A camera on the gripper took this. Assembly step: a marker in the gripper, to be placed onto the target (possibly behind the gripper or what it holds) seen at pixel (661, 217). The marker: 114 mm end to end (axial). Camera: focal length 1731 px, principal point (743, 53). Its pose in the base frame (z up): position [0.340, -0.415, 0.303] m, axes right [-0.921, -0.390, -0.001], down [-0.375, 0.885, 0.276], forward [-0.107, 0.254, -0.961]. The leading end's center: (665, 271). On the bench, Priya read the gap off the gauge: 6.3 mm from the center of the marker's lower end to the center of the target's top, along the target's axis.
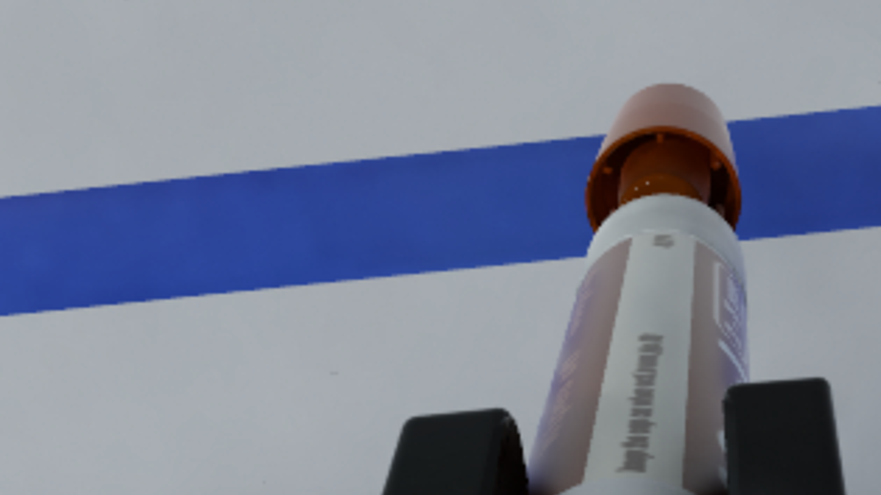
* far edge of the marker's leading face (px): (656, 347)
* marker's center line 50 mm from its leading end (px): (647, 432)
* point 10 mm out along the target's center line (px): (657, 251)
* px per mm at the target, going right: 8.9
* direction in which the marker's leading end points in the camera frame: [-0.02, -0.14, 0.99]
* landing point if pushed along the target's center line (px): (667, 249)

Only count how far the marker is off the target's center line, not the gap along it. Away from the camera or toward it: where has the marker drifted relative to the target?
Away from it

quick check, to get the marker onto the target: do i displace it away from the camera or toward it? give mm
toward the camera, 4 mm

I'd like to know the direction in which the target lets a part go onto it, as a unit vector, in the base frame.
[0.00, 0.00, -1.00]

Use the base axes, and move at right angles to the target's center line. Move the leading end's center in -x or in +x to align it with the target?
+x

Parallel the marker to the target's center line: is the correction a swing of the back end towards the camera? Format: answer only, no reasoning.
no

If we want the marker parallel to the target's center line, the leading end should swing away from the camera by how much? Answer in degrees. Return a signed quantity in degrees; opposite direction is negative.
-8

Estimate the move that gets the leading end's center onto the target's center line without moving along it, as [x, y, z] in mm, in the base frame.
[2.1, -3.3, 0.0]
